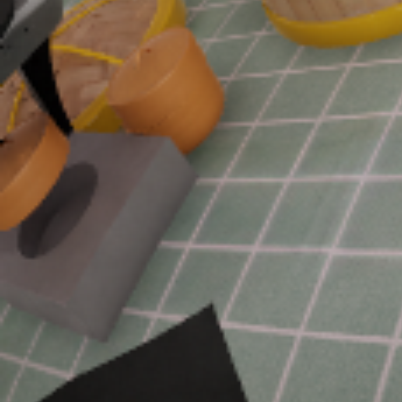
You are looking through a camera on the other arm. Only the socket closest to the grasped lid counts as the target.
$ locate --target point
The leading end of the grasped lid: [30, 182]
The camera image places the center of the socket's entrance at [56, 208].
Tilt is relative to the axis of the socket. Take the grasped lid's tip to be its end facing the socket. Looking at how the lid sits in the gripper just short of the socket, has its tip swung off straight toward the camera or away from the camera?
Its tip has swung 3° toward the camera.

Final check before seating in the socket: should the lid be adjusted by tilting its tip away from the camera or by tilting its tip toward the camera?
It should be adjusted by tilting its tip 3° away from the camera.

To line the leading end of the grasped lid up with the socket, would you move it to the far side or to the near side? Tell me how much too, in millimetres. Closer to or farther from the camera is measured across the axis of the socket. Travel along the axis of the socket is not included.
Unclear from this view: somewhere between 8.0 mm to the near side and 11.0 mm to the far side. I'd look again from closer, or from another side.

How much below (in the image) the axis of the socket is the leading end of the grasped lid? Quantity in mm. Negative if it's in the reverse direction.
+2.0

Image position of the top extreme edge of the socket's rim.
[93, 165]

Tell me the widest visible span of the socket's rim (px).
115 px

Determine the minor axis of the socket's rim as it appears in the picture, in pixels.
49 px

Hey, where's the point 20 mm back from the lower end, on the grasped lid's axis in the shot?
[5, 153]

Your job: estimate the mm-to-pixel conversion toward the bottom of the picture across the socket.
1.8

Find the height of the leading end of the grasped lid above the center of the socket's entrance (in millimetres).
19.1 mm

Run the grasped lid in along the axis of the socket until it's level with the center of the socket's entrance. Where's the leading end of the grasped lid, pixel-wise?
[52, 209]

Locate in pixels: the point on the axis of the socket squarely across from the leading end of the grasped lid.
[34, 181]
